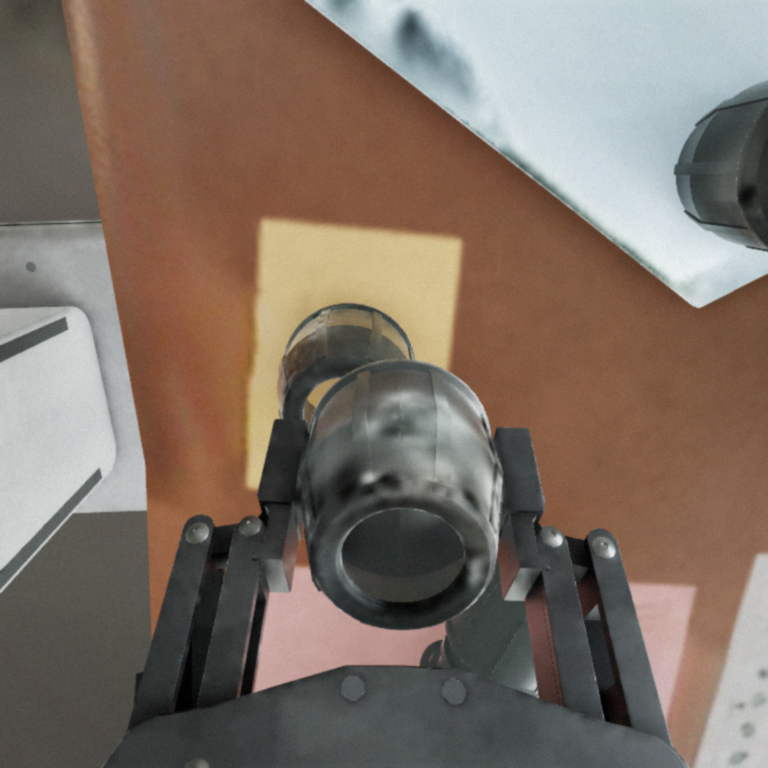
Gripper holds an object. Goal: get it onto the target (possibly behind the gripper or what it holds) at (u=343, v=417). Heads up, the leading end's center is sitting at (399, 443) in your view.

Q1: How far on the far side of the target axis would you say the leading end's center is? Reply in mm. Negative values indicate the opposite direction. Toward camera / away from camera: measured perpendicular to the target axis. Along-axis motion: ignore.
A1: 1.3
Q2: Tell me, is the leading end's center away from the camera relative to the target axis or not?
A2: yes
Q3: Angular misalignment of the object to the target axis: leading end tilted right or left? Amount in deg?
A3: right, 2°
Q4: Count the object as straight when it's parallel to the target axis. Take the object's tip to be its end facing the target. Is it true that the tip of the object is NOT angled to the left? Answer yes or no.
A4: yes
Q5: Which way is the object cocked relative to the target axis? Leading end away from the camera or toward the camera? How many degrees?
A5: toward, 3°
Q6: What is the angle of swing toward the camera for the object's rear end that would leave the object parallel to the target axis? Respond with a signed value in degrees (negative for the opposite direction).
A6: 3
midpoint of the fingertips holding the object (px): (400, 458)
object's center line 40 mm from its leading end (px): (402, 543)
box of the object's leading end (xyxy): [309, 358, 489, 517]
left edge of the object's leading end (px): (308, 441)
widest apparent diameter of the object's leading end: 181 px
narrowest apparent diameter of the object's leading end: 159 px
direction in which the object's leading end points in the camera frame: [0.01, -0.38, 0.92]
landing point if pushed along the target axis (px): (397, 422)
